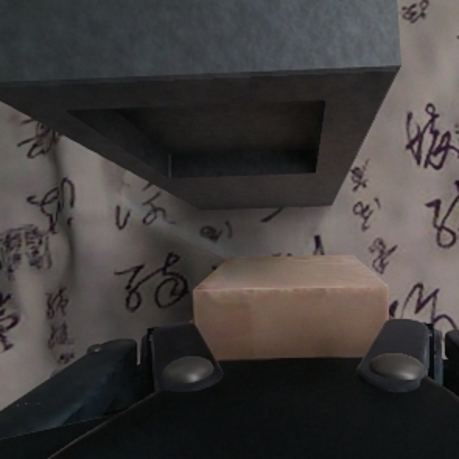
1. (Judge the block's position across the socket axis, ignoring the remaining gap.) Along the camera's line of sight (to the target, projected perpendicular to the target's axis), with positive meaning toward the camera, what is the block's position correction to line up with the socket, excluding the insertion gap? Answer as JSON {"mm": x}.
{"mm": 23}
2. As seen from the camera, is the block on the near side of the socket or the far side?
far
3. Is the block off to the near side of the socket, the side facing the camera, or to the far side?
far
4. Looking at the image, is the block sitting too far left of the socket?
No
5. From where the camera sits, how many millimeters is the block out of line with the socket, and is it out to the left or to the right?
22 mm, to the right
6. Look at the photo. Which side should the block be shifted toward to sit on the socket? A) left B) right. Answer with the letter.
A
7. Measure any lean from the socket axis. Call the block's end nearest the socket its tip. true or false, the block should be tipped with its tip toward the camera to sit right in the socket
false
